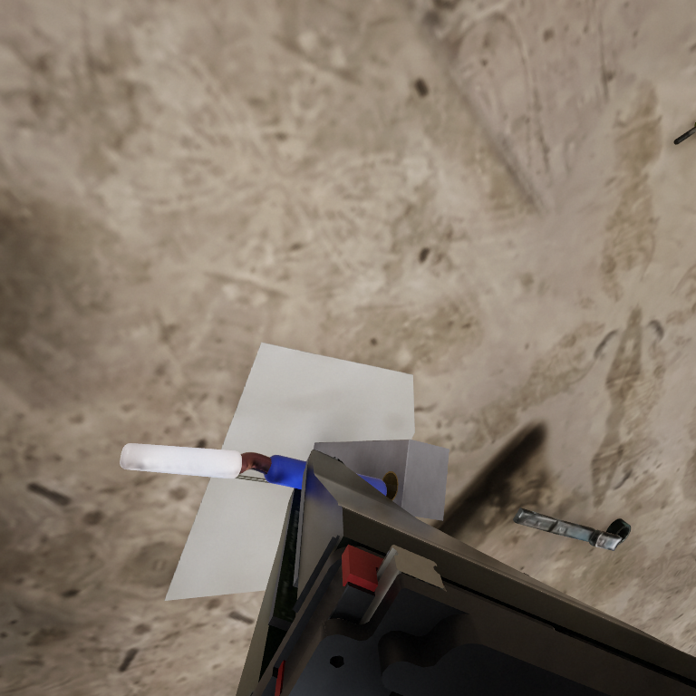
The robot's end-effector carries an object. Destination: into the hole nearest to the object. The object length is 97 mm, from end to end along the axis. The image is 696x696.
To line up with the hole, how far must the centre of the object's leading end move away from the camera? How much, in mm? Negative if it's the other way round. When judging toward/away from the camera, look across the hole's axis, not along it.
3.7

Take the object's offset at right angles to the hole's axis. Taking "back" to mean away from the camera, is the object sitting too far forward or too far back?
too far forward

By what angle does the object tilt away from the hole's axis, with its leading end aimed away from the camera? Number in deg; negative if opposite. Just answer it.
2.0

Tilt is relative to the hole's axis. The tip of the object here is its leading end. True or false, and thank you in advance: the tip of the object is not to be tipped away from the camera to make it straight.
True

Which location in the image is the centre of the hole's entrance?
(389, 486)

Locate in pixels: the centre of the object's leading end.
(382, 492)

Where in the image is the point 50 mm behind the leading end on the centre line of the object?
(267, 473)

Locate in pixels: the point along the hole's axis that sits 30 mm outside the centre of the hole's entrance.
(325, 475)

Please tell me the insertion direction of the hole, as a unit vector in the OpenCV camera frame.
[0.85, 0.28, 0.45]

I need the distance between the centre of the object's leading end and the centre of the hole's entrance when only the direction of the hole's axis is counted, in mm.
5.6 mm

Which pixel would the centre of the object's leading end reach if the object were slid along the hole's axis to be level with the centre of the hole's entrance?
(393, 494)

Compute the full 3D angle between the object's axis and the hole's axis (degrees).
2.1 deg
